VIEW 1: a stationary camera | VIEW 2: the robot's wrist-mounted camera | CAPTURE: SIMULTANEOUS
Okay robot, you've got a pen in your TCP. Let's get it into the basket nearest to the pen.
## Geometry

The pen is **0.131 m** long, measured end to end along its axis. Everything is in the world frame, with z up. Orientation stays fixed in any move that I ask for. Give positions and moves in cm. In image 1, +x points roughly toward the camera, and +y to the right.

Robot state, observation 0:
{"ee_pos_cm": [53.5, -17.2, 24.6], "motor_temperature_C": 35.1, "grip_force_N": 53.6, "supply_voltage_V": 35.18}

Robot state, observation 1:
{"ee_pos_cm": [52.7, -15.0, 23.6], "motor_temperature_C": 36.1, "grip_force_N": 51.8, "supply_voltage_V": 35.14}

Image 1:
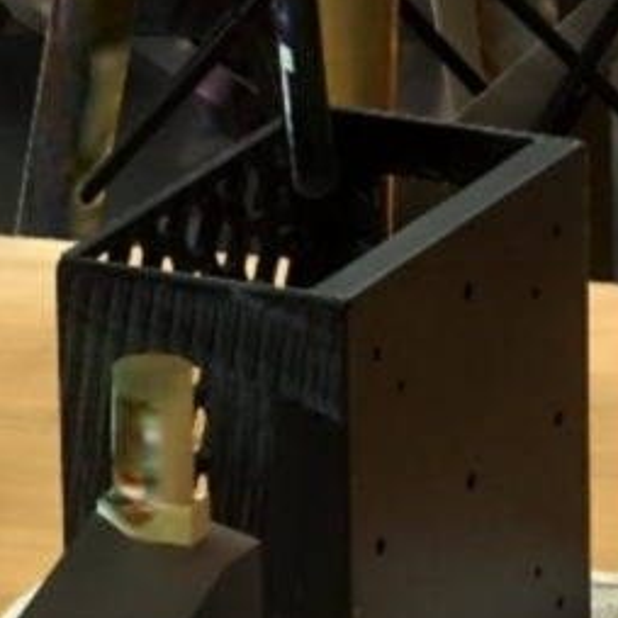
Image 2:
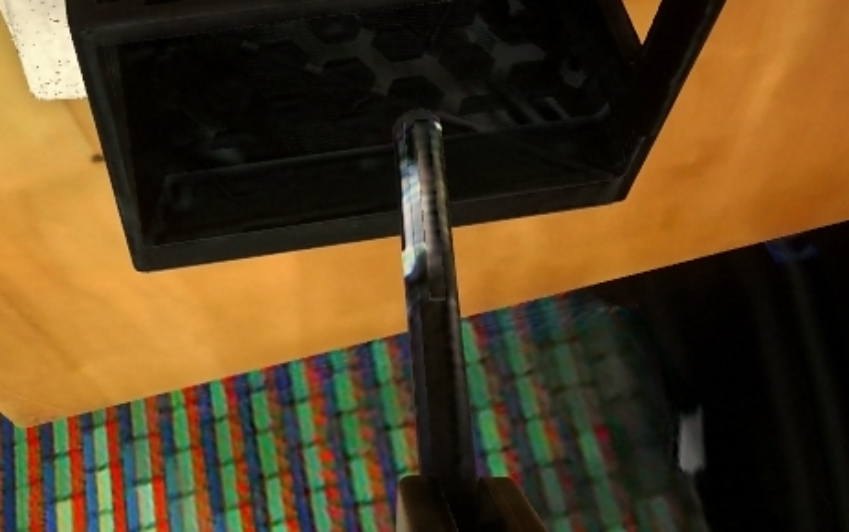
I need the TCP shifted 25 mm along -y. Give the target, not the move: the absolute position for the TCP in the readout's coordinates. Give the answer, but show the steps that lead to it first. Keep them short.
Now at [52.7, -15.0, 23.6]
Move by [0.0, -2.5, 0.0]
x: 52.7 + 0.0 = 52.7
y: -15.0 - 2.5 = -17.5
z: 23.6 + 0.0 = 23.6
Answer: [52.7, -17.5, 23.6]
